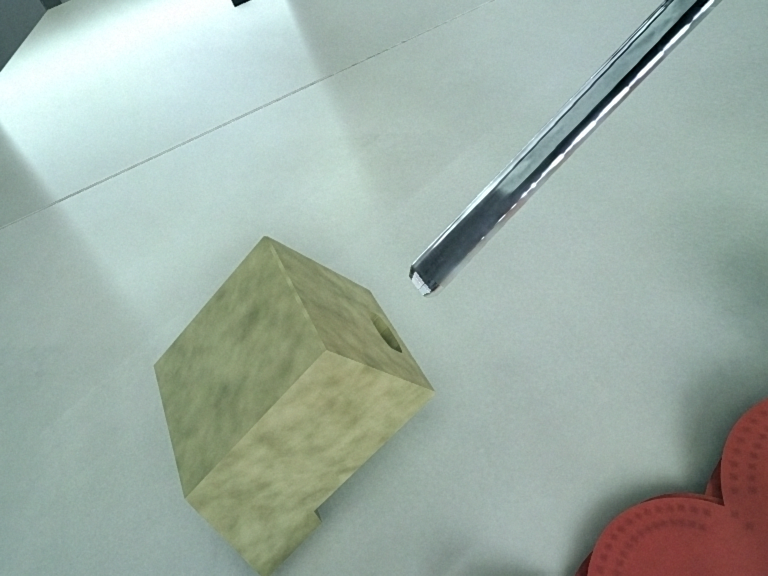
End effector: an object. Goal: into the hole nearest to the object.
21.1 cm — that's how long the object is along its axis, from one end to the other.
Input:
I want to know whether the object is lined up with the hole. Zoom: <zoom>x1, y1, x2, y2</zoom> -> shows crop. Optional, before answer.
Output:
<zoom>330, 170, 540, 380</zoom>
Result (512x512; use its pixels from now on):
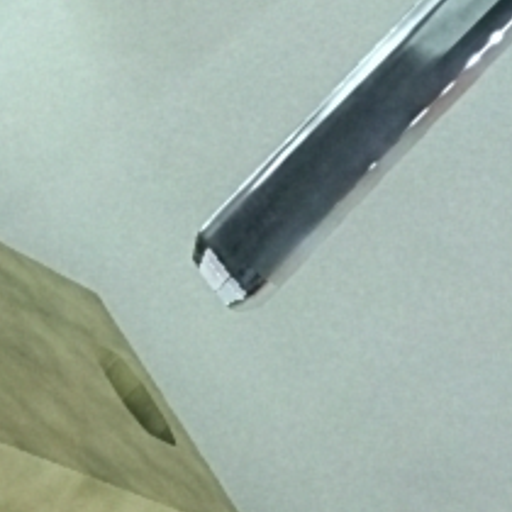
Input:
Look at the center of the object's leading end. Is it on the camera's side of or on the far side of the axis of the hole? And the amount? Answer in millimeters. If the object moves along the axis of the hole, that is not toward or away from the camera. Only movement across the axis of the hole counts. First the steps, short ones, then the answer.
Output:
Leading end at (214, 284), hole at (132, 392)
Gap along the axis ≈ 13.8 mm
Pushed straight in, it lands at (119, 382)
Its miss has a component of 2.4 px towards the camera
Scale that way ≈ 2.94 px/mm
Offset = 2.4 / 2.94 = 0.8 mm
Answer: Camera's side, 0.8 mm
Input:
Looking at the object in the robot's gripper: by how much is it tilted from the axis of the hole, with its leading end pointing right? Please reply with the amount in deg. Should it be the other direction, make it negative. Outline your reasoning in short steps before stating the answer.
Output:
Leading end at (214, 284)
30 mm back along its center line: (437, 53)
If it were straight, that would be at (437, 53)
The difference has a component of 0.3 px right
At about 10.94 px/mm, that's 0.3 / 10.94 = 0.0 mm
Its tail end leans asin(0.0 / 30) = 0° that way
Answer: 0
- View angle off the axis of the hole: 73°
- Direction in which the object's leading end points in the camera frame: [-0.67, 0.70, 0.25]
